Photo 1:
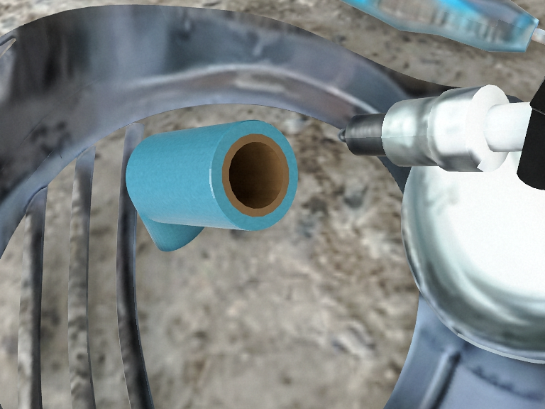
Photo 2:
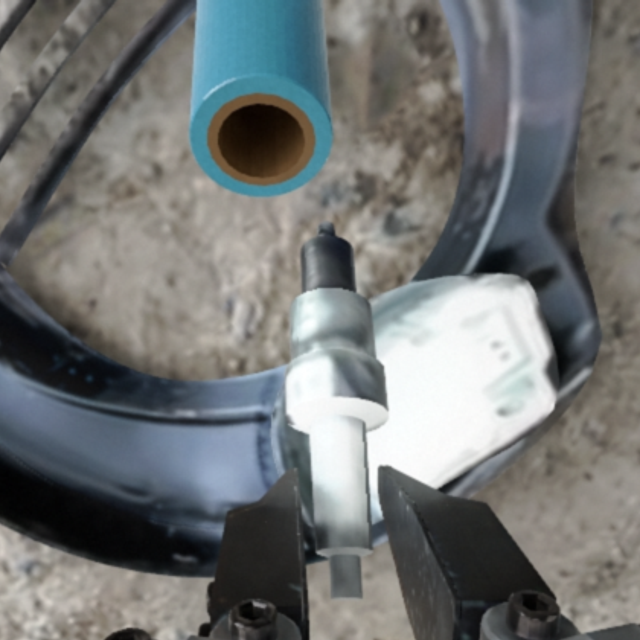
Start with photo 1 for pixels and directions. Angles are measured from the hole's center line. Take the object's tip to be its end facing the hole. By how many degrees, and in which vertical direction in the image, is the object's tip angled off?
2° up
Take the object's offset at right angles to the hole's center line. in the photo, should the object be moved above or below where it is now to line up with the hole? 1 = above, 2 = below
2
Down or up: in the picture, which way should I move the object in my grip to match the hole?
down
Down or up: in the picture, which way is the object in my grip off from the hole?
up
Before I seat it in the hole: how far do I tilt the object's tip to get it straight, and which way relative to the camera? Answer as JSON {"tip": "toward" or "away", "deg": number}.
{"tip": "away", "deg": 2}
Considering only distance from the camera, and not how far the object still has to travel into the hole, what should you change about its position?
Move it closer to the camera
